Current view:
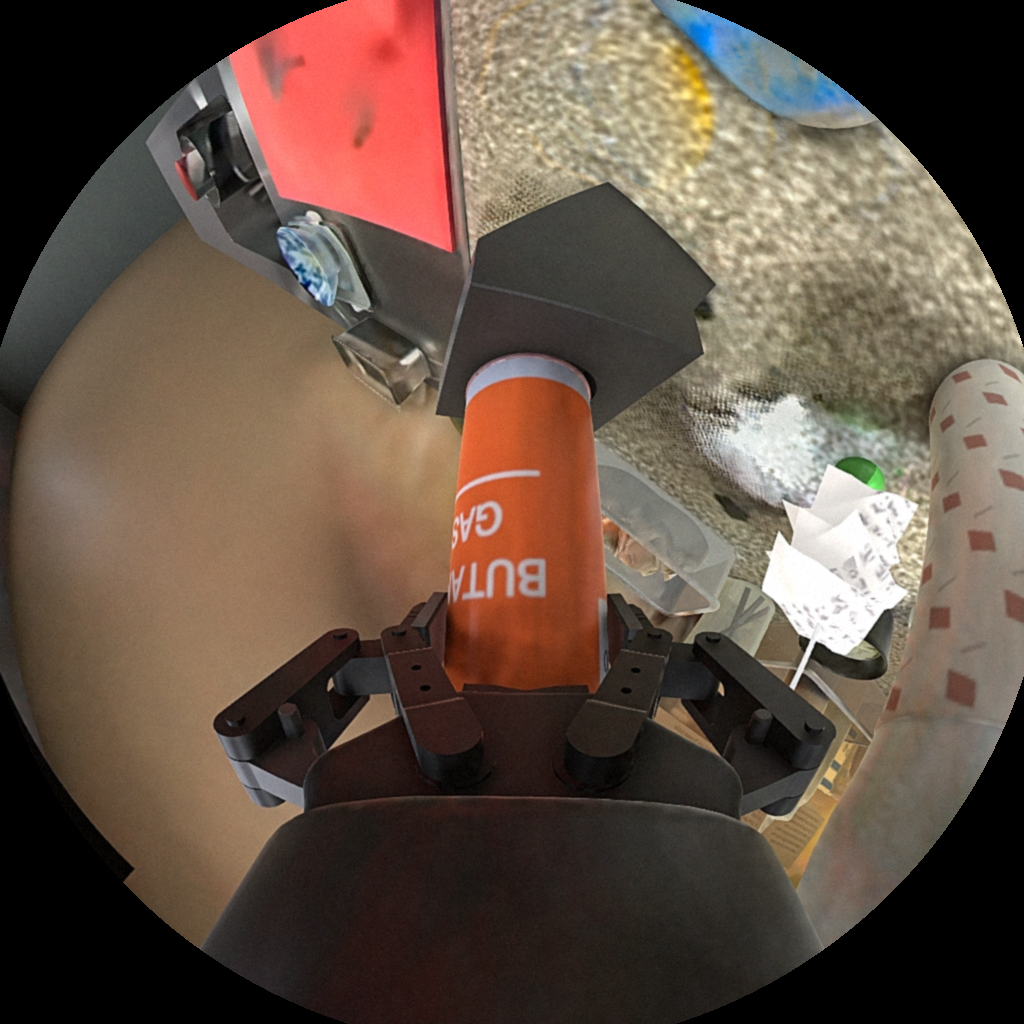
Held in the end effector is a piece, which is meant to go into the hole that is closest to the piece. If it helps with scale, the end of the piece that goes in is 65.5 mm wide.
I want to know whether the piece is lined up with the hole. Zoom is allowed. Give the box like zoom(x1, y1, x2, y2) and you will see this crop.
zoom(250, 230, 790, 770)
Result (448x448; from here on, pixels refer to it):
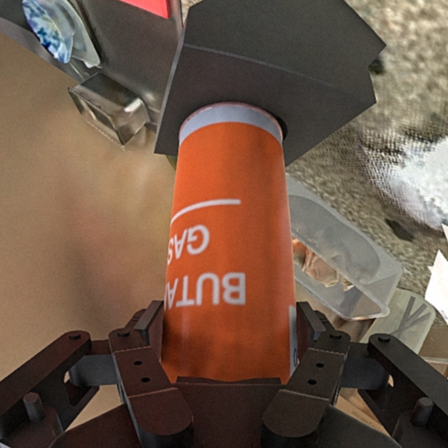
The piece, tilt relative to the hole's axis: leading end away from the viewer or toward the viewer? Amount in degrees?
13.7 deg away
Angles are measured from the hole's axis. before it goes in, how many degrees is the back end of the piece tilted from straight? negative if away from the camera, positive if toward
+13.7°
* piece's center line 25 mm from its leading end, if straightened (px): (229, 174)
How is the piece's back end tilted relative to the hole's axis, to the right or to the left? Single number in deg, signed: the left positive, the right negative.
-1.5
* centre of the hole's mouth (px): (236, 132)
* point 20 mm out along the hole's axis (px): (236, 159)
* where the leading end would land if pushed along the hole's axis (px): (230, 128)
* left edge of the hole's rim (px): (186, 131)
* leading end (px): (230, 138)
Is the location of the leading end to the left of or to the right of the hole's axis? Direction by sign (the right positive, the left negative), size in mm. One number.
-4.0
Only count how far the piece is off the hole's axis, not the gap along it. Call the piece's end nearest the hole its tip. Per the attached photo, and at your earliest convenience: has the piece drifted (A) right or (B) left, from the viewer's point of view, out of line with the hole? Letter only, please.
B
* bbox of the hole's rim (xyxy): [186, 104, 287, 153]
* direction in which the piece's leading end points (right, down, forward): [0.02, -0.91, 0.41]
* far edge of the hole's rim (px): (236, 153)
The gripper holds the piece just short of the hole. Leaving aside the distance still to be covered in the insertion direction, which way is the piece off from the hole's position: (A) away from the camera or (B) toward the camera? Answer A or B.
B
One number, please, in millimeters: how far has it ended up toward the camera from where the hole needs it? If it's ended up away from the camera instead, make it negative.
+5.0 mm
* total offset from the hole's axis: 6.4 mm
